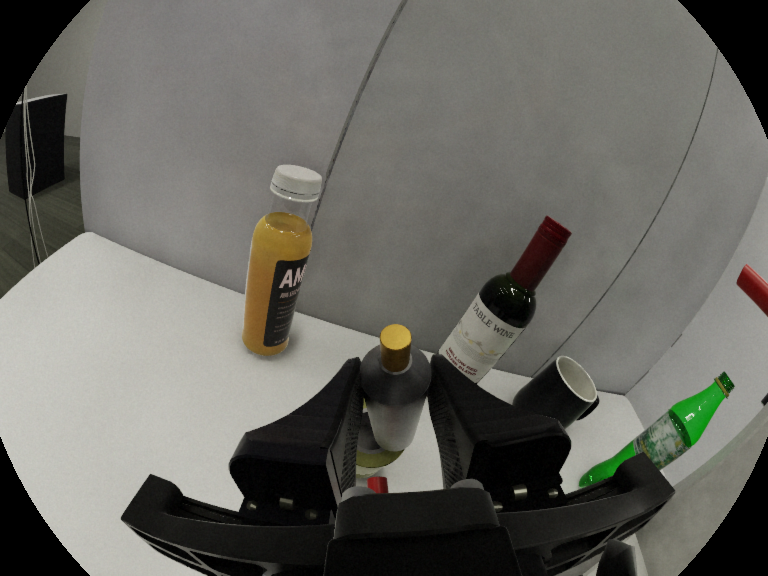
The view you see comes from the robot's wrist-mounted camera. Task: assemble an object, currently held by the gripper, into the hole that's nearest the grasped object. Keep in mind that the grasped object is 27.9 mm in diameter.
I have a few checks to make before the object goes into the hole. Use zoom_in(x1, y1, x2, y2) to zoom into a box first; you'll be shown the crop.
zoom_in(310, 310, 490, 490)
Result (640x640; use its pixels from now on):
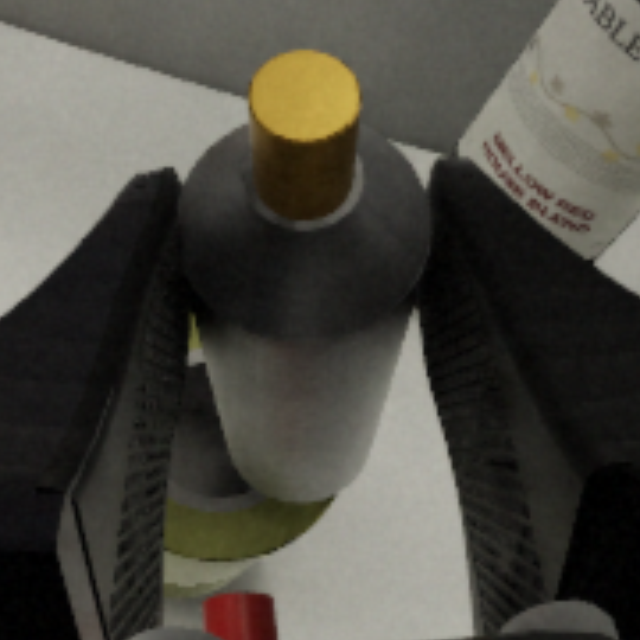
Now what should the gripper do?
Swing the object's tail end 12 degrees right, pivoting on its leading end. Move the object 15.4 mm left and 2.1 mm up in the image. Then push it straight in.
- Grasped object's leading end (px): [299, 436]
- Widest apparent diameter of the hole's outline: 145 px
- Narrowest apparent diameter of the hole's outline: 134 px
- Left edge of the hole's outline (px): [144, 423]
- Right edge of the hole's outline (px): [288, 432]
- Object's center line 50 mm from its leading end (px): [301, 359]
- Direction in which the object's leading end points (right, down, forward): [0.03, 0.68, 0.73]
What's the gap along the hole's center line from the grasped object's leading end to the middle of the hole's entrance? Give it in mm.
Hard to tell at this size: probably 0 to 21 mm. A closer look would settle it.
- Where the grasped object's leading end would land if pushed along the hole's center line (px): [294, 441]
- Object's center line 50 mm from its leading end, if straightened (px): [371, 361]
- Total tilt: 12 degrees
